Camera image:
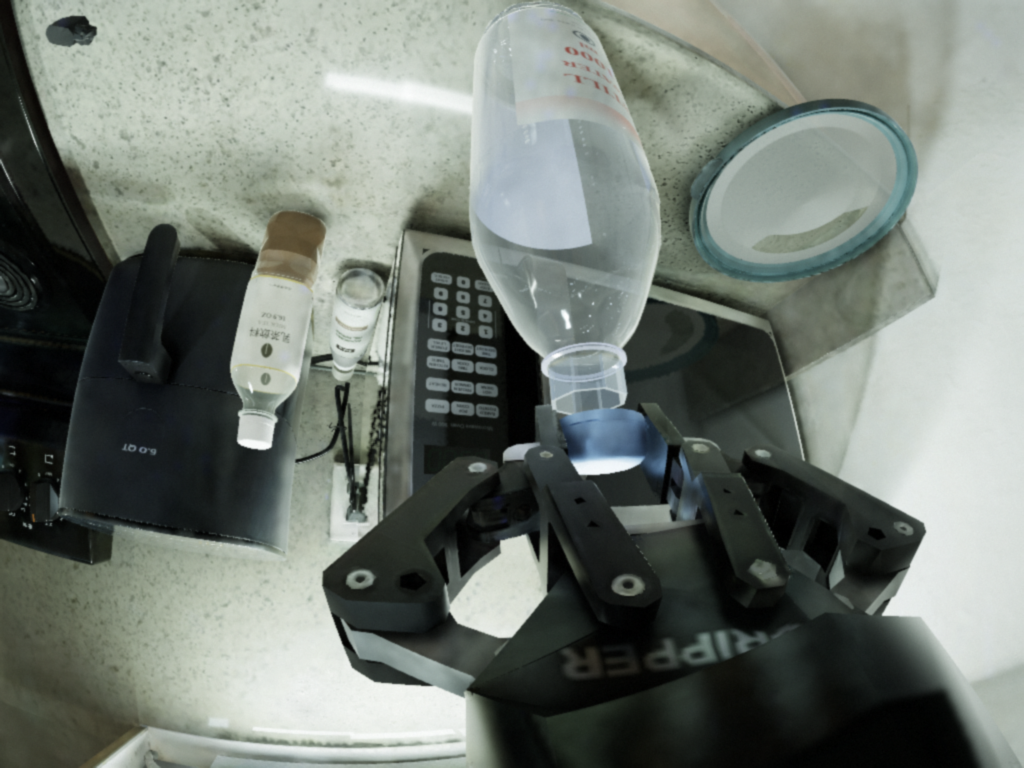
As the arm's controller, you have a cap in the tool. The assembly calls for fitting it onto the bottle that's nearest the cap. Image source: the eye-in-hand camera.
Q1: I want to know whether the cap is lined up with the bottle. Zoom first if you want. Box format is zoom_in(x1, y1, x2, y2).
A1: zoom_in(510, 350, 680, 520)
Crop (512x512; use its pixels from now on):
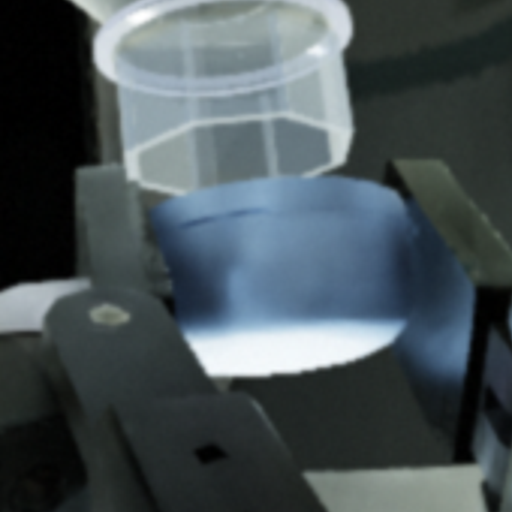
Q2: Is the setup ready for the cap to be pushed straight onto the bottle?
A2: No. Shift the cap 3 mm left and 10 mm toward the camera. Then slide it straight on.
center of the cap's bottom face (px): (267, 219)
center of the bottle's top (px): (238, 159)
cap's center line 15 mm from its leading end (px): (277, 343)
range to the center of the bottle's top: 15.7 cm
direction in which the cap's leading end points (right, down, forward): [-0.02, -0.92, 0.39]
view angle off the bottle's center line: 70.4°
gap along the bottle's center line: 4 mm
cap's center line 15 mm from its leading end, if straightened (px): (279, 343)
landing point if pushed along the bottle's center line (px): (263, 184)
